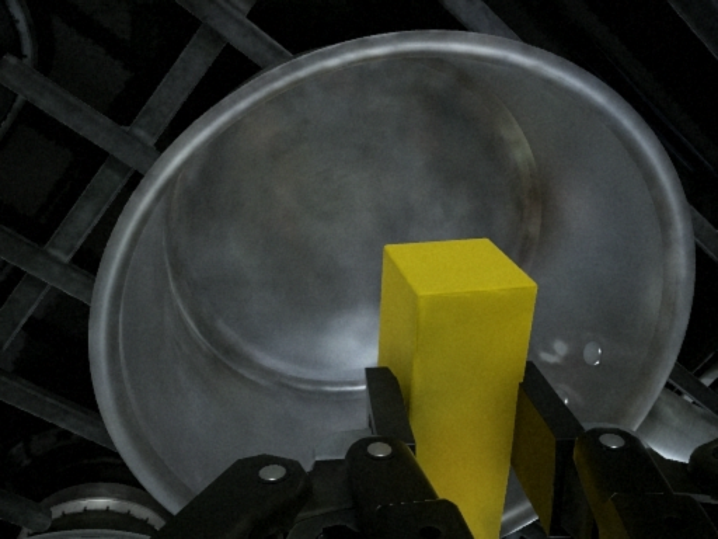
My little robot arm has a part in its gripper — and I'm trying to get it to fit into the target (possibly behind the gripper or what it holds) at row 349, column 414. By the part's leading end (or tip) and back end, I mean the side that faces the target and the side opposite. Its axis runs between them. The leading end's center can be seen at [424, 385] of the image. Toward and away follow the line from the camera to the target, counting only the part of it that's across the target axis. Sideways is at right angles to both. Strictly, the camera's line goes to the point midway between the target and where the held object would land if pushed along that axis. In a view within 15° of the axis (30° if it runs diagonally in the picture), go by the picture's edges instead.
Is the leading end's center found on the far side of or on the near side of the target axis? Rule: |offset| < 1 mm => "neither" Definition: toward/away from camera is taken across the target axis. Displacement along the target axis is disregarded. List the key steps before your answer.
Leading end at [424, 385], target at [414, 349]
Gap along the axis ≈ 2.7 mm
Pushed straight in, it lands at [421, 379]
Its miss has a component of 29.8 px to the far side
Scale that way ≈ 3.14 px/mm
Offset = 29.8 / 3.14 = 9.5 mm
Answer: Far side

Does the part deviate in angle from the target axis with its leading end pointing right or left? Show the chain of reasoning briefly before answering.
Leading end at [424, 385]
20 mm back along its center line: [451, 433]
If it were straight, that would be at [447, 435]
The difference has a component of 5.3 px right
At about 4.31 px/mm, that's 5.3 / 4.31 = 1.2 mm
Its back end leans asin(1.2 / 20) = 3° that way, so its leading end points left
Answer: Left

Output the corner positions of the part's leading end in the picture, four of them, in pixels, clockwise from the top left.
[382, 243], [488, 237], [457, 498], [369, 512]

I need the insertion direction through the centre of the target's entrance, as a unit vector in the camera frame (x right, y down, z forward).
[-0.18, -0.44, 0.88]

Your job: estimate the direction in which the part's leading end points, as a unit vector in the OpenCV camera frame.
[-0.24, -0.41, 0.88]
